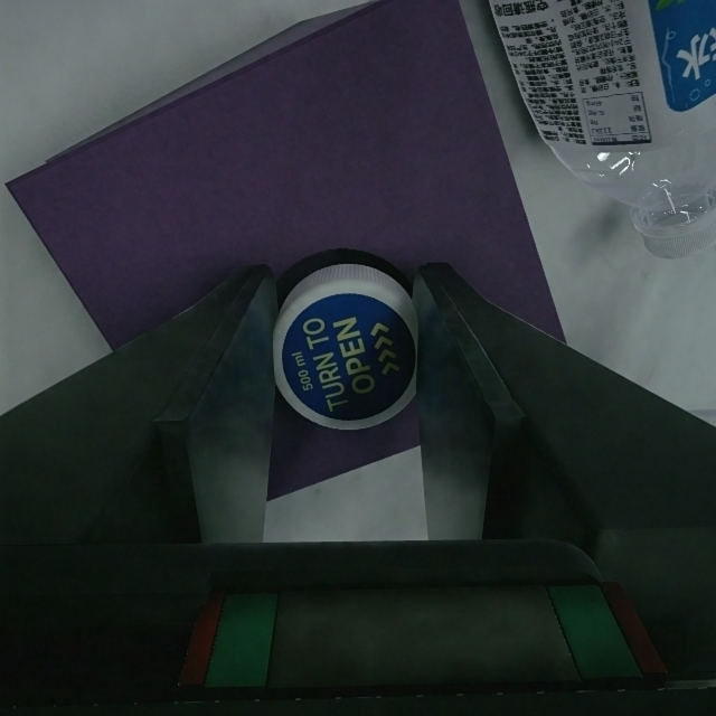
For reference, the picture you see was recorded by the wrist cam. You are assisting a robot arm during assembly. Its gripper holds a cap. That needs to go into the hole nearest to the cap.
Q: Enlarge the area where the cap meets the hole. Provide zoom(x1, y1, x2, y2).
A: zoom(220, 200, 490, 470)
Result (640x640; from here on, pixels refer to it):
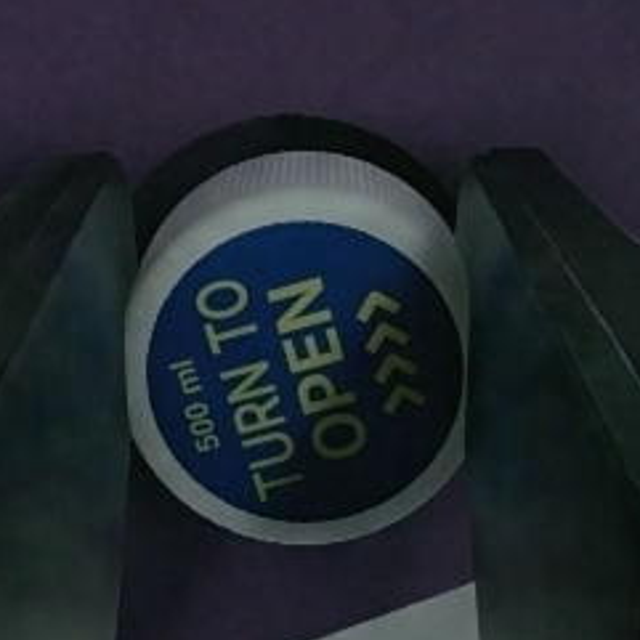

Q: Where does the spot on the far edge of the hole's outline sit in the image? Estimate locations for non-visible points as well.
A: [289, 469]

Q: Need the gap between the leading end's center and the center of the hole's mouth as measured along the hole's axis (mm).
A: 4

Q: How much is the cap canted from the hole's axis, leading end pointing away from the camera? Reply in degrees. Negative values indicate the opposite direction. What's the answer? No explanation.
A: 6

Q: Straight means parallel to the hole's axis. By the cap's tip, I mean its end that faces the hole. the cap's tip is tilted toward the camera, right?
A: no

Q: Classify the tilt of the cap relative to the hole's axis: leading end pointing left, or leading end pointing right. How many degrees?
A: 0°

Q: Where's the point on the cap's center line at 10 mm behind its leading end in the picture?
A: [304, 354]

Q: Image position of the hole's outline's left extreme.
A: [101, 298]

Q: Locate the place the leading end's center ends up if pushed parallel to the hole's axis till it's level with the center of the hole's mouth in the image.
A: [304, 304]

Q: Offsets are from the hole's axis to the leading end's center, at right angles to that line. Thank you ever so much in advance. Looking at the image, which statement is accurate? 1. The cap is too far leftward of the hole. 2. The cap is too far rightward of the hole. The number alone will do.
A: 2

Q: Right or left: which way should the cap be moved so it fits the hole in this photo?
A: left

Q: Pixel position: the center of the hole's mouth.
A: [291, 301]

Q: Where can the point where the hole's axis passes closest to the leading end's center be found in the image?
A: [291, 318]

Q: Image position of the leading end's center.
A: [304, 321]
